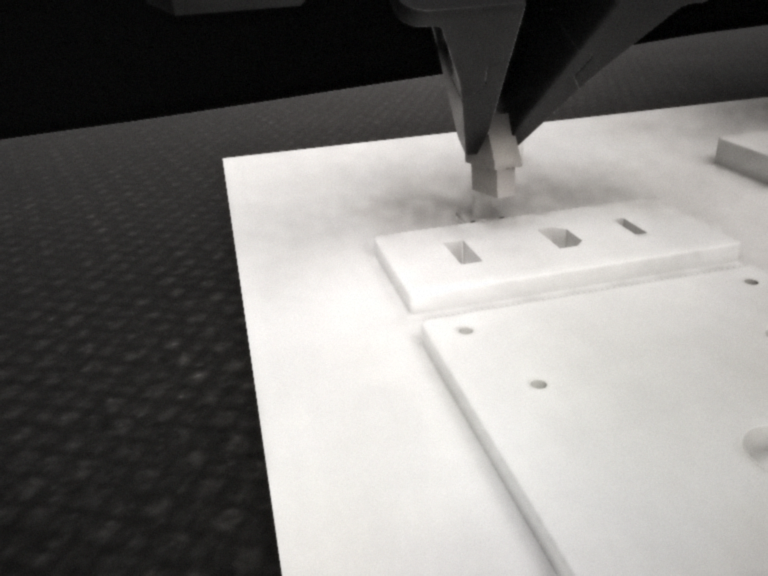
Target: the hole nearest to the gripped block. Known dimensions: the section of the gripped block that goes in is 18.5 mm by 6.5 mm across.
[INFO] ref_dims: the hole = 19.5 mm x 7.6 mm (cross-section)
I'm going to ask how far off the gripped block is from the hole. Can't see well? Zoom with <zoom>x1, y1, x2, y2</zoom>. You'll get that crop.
<zoom>420, 90, 640, 310</zoom>
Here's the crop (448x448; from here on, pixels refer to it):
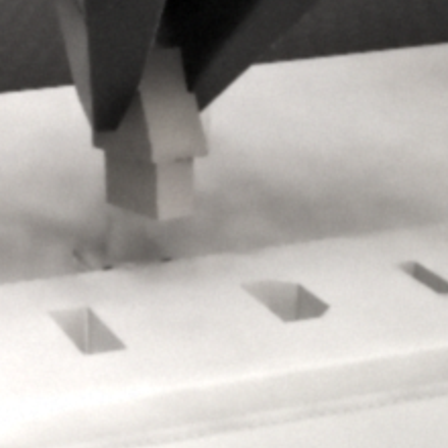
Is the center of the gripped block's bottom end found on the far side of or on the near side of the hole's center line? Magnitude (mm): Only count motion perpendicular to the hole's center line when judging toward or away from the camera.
4.3 mm to the far side
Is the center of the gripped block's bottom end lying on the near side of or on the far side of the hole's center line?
Far side
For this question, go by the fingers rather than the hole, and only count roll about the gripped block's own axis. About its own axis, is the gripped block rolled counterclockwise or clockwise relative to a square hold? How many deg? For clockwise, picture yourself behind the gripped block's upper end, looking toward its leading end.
7° counterclockwise
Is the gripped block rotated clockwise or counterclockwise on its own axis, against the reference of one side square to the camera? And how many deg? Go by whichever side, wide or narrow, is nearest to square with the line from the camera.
27° counterclockwise
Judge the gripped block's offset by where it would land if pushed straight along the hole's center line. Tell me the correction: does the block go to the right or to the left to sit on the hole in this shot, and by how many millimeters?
To the left, 10.2 millimeters
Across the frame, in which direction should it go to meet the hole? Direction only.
left
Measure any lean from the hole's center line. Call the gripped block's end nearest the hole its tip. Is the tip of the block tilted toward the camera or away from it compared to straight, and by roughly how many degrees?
Toward the camera, 7°
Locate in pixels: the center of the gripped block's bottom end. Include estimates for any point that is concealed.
x=149, y=208
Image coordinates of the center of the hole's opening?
x=85, y=328
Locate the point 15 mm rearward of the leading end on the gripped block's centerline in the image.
x=146, y=116
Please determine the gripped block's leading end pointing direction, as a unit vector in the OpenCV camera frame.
[0.09, 0.94, 0.33]
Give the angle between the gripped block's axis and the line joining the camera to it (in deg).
78
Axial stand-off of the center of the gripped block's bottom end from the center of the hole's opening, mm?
19.6 mm
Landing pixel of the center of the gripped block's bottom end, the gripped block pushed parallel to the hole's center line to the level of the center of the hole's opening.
x=146, y=318
